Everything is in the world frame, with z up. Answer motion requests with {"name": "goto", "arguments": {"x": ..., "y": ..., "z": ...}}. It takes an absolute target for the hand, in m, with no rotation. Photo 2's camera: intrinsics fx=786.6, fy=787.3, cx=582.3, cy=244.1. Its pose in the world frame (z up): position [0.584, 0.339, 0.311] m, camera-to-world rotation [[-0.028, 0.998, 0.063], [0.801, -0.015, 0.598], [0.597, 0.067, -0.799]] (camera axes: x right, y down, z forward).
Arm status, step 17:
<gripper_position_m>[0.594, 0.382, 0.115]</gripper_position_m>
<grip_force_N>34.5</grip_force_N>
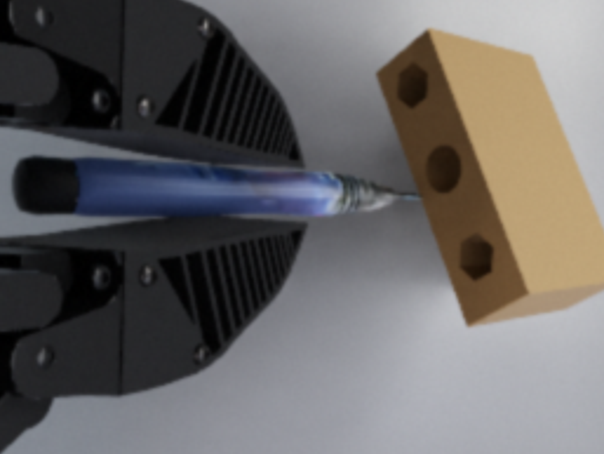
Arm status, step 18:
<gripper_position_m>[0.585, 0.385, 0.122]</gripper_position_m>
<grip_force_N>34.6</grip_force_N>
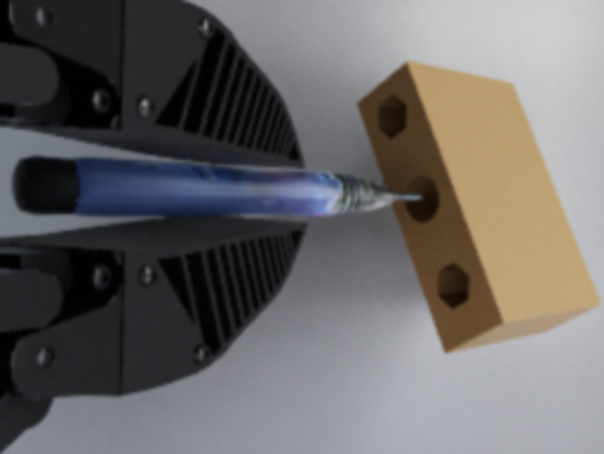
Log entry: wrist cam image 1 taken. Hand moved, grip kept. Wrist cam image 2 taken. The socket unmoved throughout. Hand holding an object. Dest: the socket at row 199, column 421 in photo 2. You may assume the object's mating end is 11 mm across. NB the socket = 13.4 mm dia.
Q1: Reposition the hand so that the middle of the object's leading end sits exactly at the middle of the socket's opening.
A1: {"name": "goto", "arguments": {"x": 0.586, "y": 0.386, "z": 0.120}}
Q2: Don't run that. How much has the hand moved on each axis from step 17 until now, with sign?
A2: [-0.009, 0.003, 0.007]
